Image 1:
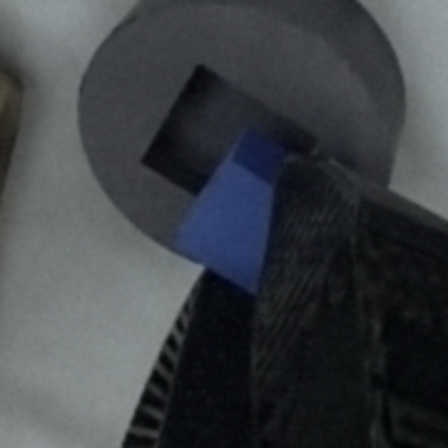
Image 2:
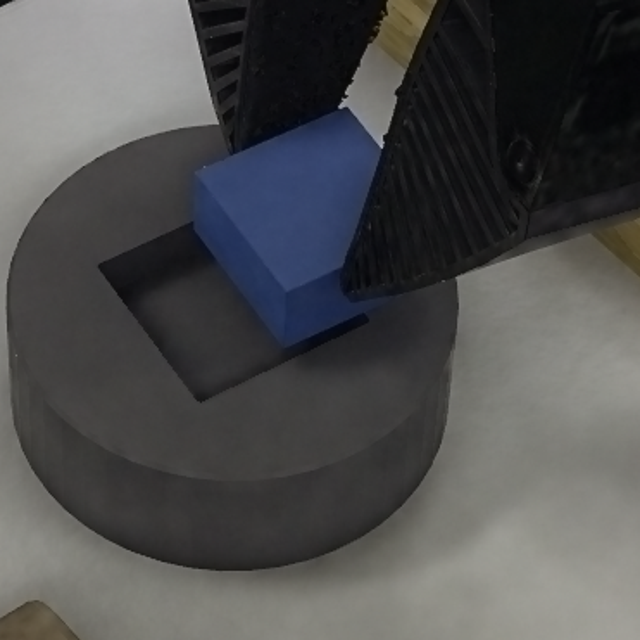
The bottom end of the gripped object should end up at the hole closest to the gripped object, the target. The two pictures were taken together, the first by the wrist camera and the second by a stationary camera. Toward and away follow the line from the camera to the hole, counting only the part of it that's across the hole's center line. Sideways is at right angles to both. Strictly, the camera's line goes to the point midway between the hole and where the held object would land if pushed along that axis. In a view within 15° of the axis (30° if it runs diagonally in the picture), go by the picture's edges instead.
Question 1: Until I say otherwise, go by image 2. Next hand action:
Shift the gripped object 10.8 mm to the left and 4.7 mm toward the viewer. Then slide it straight in.

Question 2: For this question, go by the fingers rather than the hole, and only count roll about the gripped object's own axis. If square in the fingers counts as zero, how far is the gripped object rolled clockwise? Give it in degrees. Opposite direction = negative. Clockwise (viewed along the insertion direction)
1

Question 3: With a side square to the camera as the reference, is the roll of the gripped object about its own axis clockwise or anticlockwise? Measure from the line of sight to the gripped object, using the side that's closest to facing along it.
Anticlockwise

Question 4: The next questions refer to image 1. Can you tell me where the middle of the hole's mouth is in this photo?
(229, 153)

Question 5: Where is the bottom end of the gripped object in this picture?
(272, 201)

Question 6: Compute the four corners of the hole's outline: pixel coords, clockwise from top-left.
(198, 62), (326, 143), (256, 233), (139, 162)

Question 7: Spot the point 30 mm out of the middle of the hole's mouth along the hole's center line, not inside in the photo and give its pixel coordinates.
(177, 252)

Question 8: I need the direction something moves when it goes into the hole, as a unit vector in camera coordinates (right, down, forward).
[0.22, -0.58, 0.79]

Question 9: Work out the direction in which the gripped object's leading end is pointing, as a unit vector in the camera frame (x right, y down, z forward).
[0.20, -0.57, 0.80]

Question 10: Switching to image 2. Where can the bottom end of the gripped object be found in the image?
(314, 254)

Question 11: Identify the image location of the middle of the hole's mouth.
(232, 293)

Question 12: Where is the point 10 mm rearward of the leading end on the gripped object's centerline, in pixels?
(316, 206)

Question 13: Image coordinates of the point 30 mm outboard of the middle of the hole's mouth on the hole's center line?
(237, 147)

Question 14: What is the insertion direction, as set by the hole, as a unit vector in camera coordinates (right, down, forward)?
[-0.04, 0.59, 0.80]

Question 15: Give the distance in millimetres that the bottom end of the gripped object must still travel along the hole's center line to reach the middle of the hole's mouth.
3.2 mm

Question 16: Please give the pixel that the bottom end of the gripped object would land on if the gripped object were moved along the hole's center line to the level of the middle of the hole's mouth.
(313, 269)

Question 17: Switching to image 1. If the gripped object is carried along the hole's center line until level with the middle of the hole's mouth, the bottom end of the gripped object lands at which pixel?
(276, 191)

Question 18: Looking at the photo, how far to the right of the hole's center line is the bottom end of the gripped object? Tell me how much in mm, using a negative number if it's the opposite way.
11.1

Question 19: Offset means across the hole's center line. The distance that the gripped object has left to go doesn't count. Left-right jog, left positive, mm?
11.1 mm
